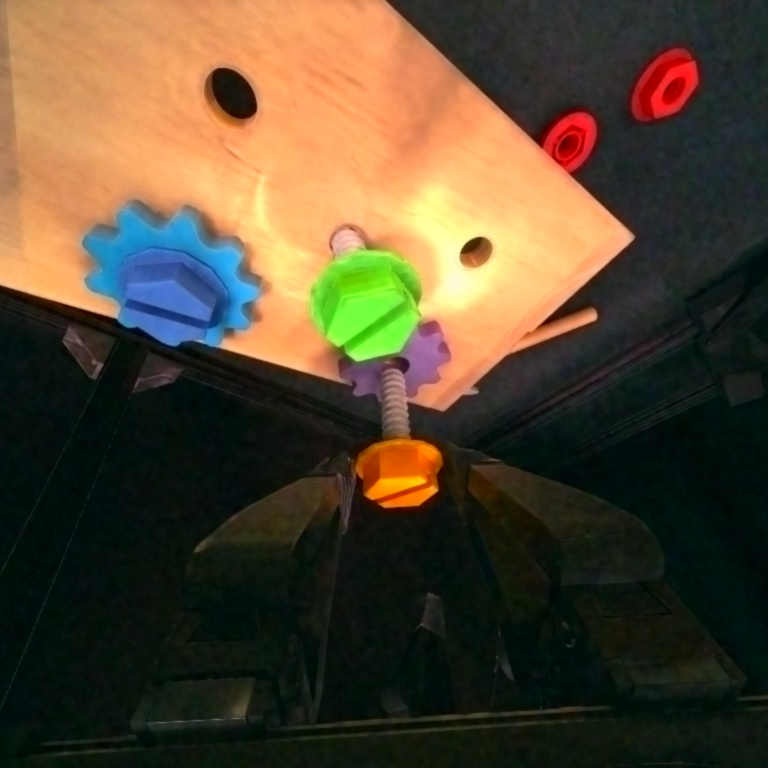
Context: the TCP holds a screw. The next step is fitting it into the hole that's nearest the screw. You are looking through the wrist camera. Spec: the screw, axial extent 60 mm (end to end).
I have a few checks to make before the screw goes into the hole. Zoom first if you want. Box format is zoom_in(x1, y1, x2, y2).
zoom_in(330, 350, 450, 470)
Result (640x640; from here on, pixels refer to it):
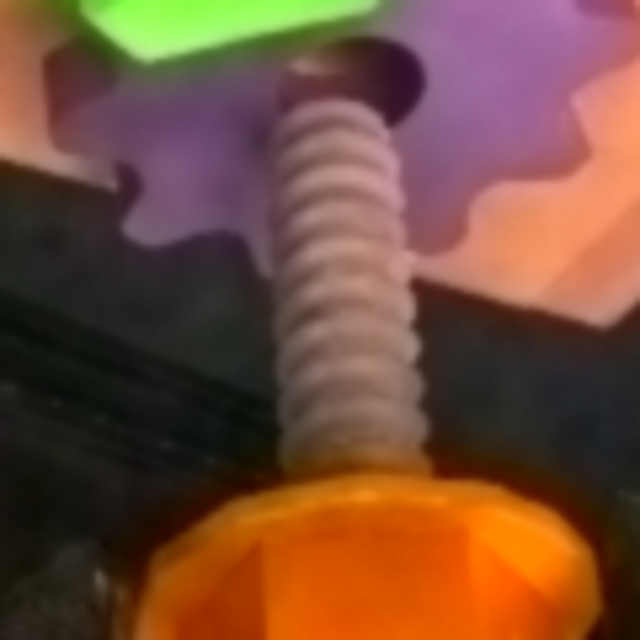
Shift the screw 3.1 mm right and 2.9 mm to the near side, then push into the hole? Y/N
No. Tilt the screw's back end 6° right and 3° to the far side, pivoting on its leading end. Then make that move, and slide it straight in.
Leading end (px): [326, 136]
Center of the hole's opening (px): [351, 92]
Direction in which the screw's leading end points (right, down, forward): [-0.04, -0.73, 0.68]
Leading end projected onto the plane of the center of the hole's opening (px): [323, 121]
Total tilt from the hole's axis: 7°
